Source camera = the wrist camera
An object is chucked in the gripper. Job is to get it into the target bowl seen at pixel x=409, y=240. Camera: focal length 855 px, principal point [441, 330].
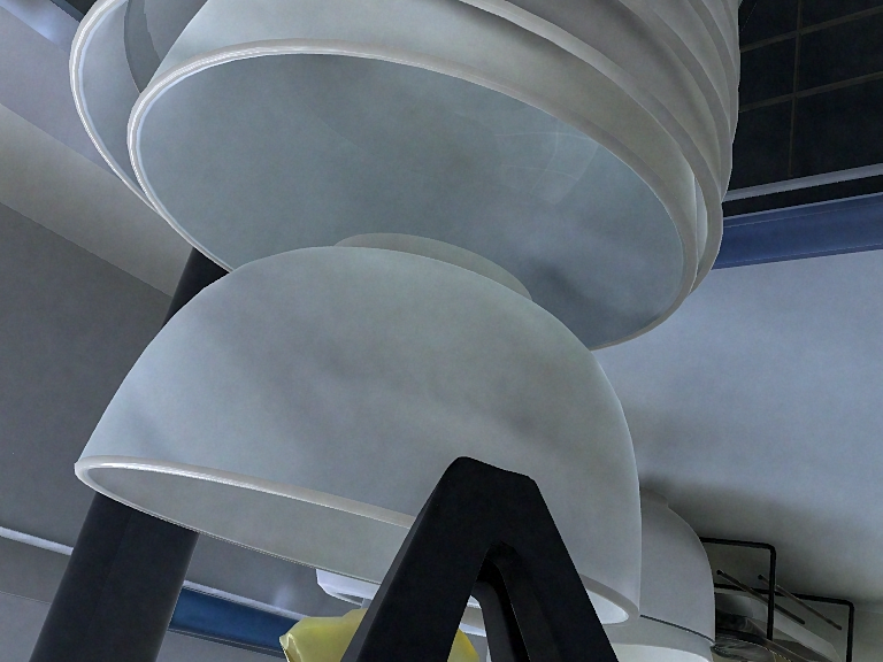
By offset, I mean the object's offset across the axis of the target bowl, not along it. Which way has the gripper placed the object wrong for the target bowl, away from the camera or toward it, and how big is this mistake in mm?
Away from the camera, 18.0 mm.
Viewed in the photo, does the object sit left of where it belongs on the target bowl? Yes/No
No
